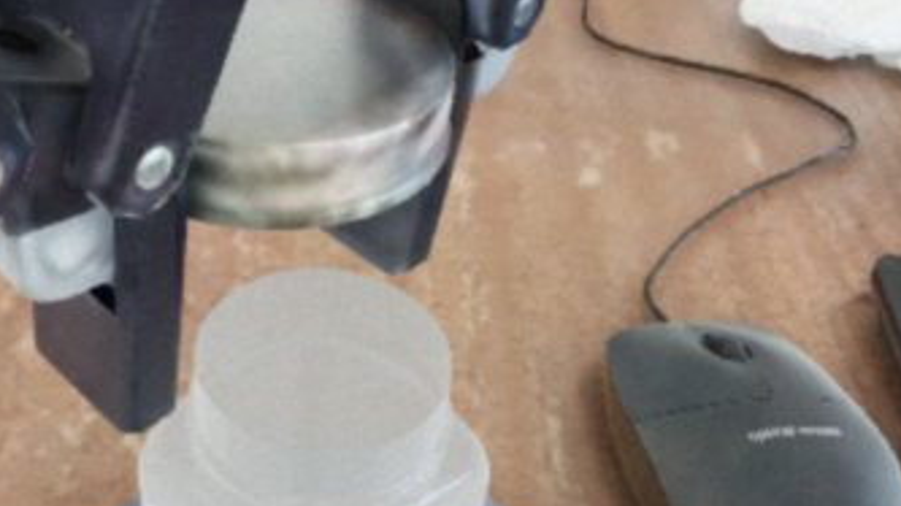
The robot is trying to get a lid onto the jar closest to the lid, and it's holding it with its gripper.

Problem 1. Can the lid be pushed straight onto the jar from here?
No. Move the lid 8.8 mm to the right and 7.1 mm toward the viewer. Then slide it straight on.
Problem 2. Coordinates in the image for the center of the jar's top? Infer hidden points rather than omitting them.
(324, 351)
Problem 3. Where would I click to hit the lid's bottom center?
(268, 124)
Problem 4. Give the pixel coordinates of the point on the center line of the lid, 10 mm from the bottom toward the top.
(270, 50)
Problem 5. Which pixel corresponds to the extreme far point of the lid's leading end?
(276, 40)
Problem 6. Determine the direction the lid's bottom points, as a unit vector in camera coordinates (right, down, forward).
[-0.05, 0.75, 0.66]
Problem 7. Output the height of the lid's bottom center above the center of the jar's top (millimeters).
32.2
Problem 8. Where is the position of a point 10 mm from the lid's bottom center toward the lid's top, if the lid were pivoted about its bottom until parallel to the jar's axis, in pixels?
(270, 51)
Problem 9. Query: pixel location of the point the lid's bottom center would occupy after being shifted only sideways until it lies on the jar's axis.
(339, 159)
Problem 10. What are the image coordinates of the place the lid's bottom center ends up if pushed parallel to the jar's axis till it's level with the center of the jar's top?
(264, 314)
